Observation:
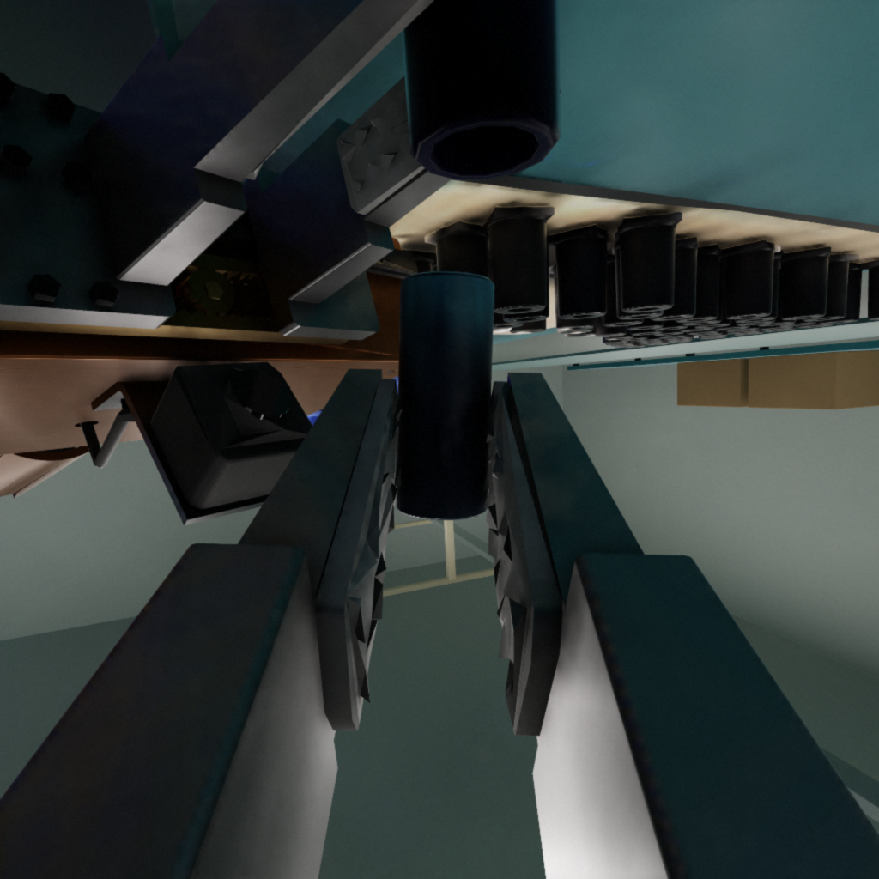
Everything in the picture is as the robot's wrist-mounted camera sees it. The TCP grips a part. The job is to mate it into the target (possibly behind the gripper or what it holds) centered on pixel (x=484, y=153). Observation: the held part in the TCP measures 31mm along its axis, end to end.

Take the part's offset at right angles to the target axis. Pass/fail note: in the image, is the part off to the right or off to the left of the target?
Off to the left
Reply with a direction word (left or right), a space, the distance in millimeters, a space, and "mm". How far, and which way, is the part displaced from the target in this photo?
left 5.6 mm
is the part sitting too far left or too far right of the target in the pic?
too far left
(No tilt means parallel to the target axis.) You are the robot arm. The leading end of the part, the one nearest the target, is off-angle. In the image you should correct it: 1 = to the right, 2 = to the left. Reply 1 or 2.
2
